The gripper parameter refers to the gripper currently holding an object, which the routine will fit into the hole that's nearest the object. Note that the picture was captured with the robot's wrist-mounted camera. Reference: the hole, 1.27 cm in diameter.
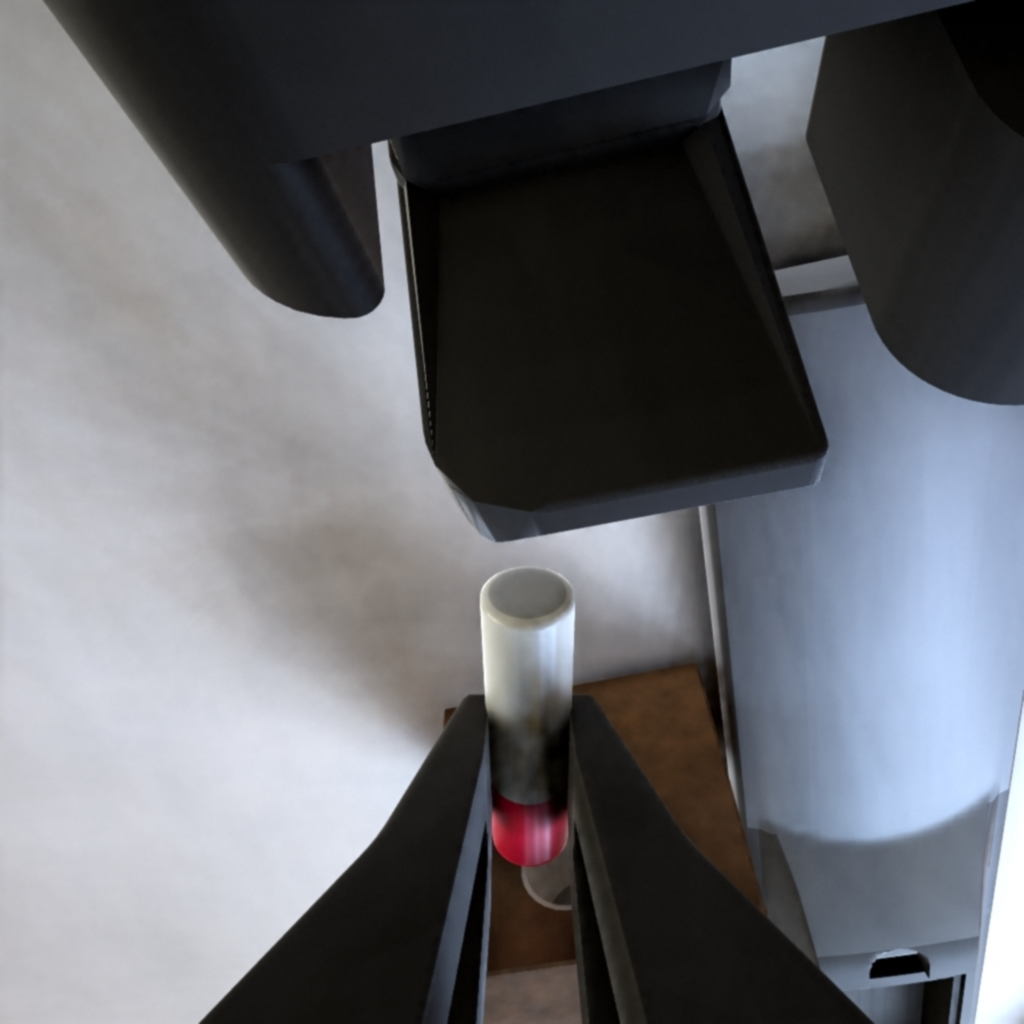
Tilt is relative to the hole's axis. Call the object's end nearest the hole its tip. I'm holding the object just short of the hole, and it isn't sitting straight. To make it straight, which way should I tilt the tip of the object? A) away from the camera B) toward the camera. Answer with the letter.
B

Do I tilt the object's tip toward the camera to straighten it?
Yes.

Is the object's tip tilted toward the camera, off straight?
No.

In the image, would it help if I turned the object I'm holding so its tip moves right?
Yes

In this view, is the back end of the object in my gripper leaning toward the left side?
No

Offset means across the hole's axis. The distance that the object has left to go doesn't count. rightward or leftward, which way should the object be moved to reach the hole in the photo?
rightward

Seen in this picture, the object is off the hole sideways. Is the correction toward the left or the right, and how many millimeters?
Toward the right, 4.1 mm

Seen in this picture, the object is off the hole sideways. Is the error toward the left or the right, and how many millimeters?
Toward the left, 4.1 mm
